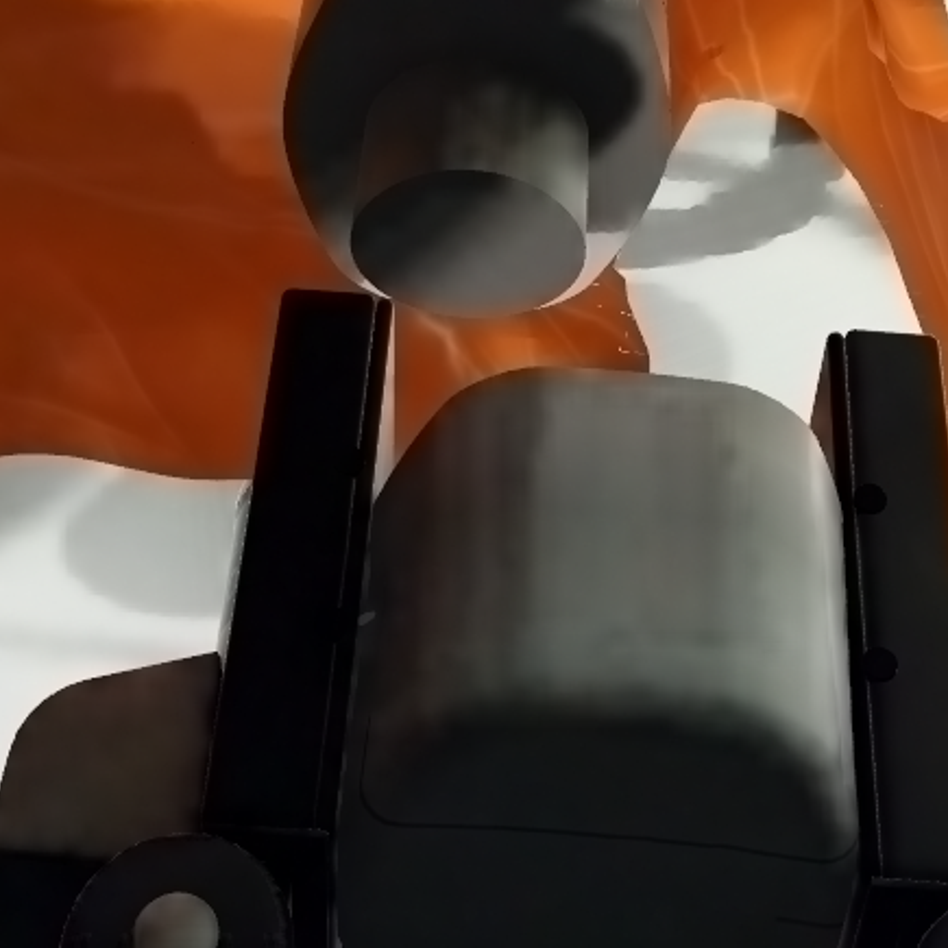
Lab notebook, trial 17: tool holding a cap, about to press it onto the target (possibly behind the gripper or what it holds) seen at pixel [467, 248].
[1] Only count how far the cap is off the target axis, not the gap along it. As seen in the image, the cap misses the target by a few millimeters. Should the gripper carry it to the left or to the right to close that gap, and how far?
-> To the left, 10.3 mm

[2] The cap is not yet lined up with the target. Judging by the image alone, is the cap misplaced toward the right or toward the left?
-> Toward the right

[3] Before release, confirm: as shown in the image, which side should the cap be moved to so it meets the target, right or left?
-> Left

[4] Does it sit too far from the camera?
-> No.

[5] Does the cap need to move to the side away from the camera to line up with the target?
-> Yes

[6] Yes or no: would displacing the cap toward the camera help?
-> No
